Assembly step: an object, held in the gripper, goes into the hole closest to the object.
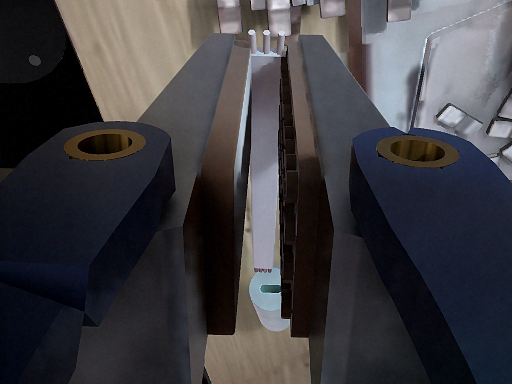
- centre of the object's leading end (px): (262, 270)
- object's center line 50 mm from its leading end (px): (263, 203)
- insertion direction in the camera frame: [0.07, 0.37, 0.93]
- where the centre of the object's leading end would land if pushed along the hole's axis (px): (266, 282)
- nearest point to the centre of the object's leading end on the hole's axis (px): (268, 277)

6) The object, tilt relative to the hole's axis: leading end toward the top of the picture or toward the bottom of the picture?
down

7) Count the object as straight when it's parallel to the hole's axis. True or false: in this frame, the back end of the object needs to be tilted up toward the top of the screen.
False

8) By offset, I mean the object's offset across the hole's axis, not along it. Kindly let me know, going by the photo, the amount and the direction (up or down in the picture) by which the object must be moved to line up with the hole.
Down, 2.3 mm

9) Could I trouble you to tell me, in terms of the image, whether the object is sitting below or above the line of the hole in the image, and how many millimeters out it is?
Above, 2.3 mm

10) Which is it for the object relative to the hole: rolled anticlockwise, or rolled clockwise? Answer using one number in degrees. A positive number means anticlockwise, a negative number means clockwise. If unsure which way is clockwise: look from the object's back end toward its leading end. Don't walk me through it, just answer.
0

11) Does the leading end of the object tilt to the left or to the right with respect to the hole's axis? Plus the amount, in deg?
left, 4°

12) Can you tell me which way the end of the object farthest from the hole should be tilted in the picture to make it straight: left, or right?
Left
